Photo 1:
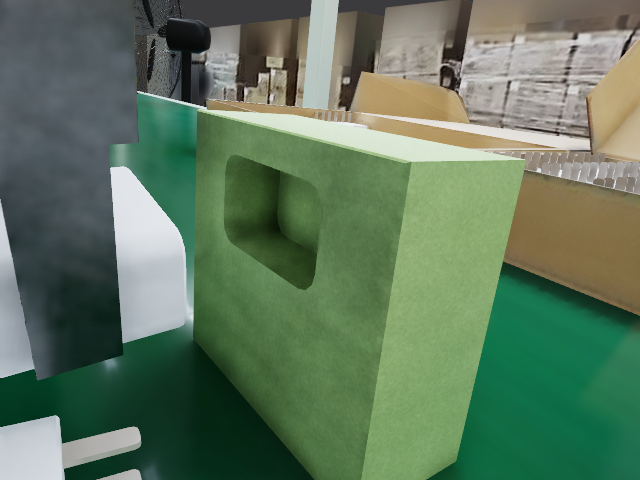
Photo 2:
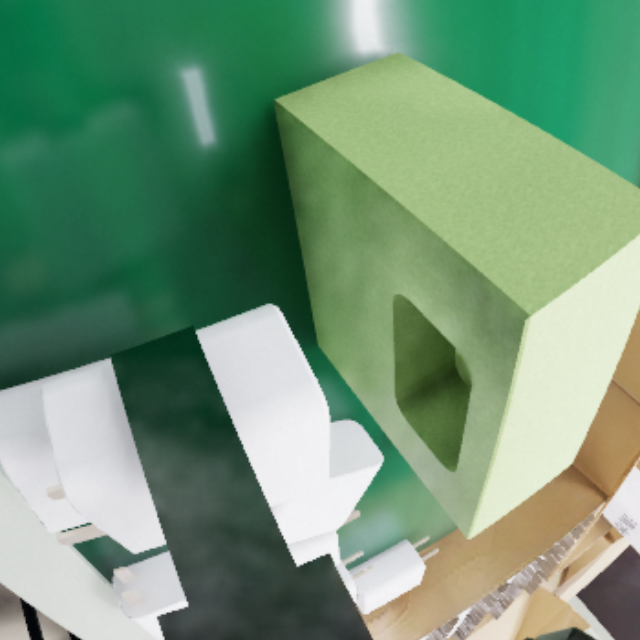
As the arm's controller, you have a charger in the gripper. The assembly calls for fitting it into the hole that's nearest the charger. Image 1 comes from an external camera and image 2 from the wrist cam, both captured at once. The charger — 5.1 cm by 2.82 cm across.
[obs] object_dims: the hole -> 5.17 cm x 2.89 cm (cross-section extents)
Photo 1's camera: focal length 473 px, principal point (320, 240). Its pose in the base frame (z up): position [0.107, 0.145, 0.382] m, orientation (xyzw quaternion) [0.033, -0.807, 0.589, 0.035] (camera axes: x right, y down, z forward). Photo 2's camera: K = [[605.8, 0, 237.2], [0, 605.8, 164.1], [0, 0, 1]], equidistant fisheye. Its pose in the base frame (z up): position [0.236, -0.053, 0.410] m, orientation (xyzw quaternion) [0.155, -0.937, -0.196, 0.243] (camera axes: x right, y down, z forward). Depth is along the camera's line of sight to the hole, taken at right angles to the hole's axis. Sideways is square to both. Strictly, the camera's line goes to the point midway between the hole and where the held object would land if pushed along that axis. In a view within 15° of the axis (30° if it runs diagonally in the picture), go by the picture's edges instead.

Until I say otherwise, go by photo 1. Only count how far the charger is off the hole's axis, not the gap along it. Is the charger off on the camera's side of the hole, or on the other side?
the other side
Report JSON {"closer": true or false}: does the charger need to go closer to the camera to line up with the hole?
{"closer": true}
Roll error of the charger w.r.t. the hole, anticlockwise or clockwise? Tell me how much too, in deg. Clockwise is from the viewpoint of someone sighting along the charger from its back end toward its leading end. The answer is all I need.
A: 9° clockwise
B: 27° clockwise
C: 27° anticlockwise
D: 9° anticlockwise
A
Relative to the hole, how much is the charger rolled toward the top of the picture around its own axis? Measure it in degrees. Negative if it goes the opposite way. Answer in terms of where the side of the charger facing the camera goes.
-9
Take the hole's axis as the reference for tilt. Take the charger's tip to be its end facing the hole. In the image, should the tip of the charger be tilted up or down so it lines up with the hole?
down
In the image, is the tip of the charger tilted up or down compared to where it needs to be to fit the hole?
up
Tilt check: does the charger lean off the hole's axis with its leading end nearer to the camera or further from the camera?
nearer
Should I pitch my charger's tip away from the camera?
Yes.
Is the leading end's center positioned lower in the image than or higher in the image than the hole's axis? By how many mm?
3.5 mm lower
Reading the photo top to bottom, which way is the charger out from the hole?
Toward the bottom
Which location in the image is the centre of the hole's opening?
(264, 216)
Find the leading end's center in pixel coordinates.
(153, 240)
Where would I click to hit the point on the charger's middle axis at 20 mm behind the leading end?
(72, 254)
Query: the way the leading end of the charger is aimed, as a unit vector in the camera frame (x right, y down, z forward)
[0.82, -0.18, 0.55]
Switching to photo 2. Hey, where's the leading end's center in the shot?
(304, 401)
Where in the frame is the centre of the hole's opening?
(427, 390)
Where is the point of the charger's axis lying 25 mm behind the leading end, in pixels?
(197, 443)
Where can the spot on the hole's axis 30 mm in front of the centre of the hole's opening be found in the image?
(317, 453)
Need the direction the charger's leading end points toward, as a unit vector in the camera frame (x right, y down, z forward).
[0.93, -0.32, 0.18]
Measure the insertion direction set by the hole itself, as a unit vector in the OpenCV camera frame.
[0.90, -0.37, 0.23]
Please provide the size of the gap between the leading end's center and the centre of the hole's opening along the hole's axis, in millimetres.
28.0
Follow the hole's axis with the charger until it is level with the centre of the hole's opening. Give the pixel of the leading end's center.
(410, 344)
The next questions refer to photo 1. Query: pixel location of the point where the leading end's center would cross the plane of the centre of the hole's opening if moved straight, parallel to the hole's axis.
(245, 230)
